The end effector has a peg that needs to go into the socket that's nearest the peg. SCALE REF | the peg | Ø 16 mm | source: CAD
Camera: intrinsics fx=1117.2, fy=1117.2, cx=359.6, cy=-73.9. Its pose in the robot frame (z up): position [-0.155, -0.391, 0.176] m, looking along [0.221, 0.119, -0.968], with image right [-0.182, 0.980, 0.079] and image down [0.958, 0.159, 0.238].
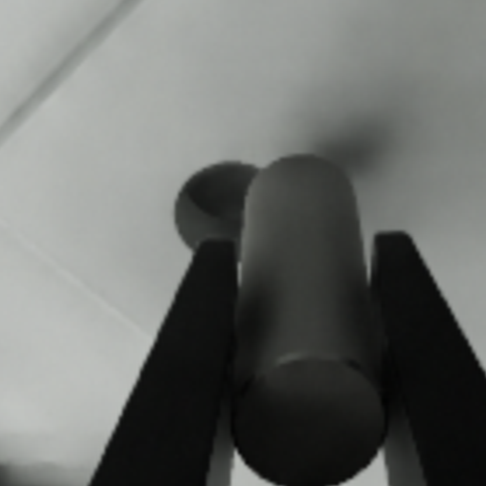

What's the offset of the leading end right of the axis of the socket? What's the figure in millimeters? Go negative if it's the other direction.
10

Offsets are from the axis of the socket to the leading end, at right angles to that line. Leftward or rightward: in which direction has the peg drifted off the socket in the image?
Rightward

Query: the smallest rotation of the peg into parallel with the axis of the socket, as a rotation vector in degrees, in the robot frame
[-1, 2, 0]
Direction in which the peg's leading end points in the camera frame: [-0.07, -0.21, 0.98]
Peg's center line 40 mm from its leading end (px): (307, 370)
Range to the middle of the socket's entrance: 17.6 cm
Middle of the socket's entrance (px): (230, 213)
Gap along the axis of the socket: 9 mm

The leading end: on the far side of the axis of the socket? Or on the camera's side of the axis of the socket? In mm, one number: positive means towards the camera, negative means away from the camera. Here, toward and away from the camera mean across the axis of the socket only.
6

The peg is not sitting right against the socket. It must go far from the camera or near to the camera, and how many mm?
Far from the camera, by 6 mm.
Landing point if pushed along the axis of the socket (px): (299, 177)

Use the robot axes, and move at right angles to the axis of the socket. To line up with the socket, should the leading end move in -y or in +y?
-y

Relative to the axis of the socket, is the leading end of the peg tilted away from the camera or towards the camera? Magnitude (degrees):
Away, 2°

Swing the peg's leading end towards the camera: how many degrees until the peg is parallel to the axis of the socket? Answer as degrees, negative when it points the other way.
2
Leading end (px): (300, 205)

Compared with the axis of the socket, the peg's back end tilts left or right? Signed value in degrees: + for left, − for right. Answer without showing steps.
1

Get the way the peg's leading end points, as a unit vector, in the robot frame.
[0.03, 0.01, -1.00]
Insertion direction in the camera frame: [-0.08, -0.24, 0.97]
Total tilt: 2°
